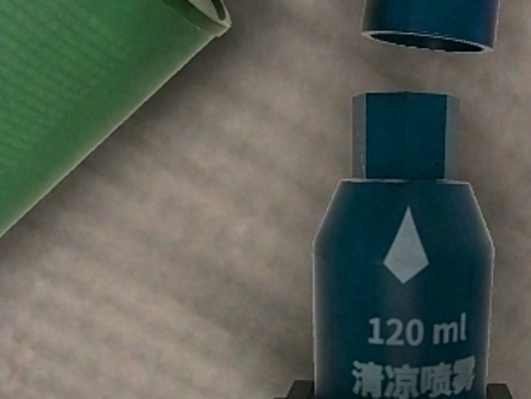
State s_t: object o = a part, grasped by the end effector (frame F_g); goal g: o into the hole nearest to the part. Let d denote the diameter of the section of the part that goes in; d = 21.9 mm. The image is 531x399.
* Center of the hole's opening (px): (427, 42)
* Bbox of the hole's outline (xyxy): [371, 32, 484, 51]
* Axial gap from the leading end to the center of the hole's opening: 11.7 mm
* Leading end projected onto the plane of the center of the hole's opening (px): (412, 40)
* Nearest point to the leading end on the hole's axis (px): (420, 99)
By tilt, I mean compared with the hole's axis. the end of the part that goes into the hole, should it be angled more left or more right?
right
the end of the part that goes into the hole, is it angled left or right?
left
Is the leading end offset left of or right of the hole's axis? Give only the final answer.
Left
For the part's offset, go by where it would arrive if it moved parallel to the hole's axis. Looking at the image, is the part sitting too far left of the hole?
Yes
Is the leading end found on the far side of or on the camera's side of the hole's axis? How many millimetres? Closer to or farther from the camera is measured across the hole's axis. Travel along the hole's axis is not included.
Hard to tell from this view: probably between 6.0 mm to the camera's side and 9.0 mm to the far side. I'd look again from closer, or from another side.
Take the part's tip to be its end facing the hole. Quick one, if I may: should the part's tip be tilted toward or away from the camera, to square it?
Toward
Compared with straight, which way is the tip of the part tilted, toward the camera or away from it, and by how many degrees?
Away from the camera, 5°
